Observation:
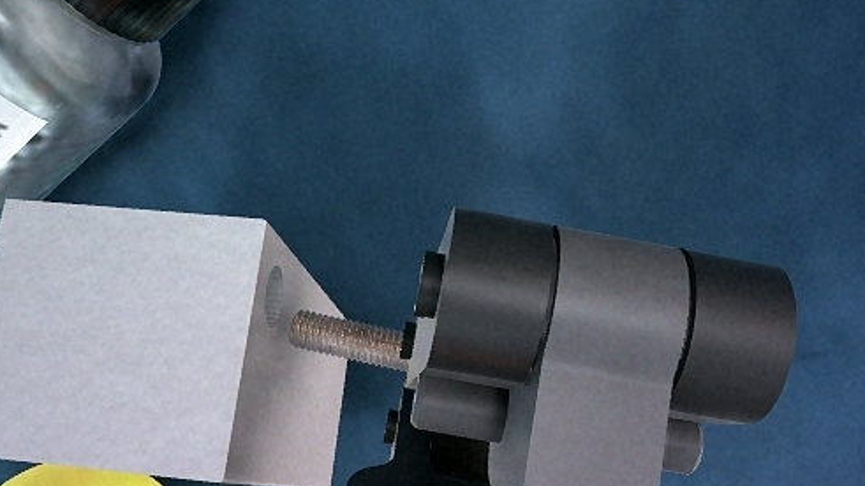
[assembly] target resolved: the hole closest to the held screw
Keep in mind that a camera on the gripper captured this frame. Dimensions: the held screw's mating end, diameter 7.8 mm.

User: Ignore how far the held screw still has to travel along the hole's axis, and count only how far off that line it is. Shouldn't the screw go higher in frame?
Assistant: Yes

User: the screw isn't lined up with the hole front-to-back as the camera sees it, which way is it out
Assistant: back, away from the camera

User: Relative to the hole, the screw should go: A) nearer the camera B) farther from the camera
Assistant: A
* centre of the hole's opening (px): [274, 296]
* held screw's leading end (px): [293, 327]
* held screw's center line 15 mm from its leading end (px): [367, 343]
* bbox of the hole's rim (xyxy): [264, 265, 283, 327]
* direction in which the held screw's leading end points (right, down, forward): [-0.98, -0.21, 0.02]
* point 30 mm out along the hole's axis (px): [428, 310]
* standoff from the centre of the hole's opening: 3 mm
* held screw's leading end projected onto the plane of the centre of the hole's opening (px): [278, 326]
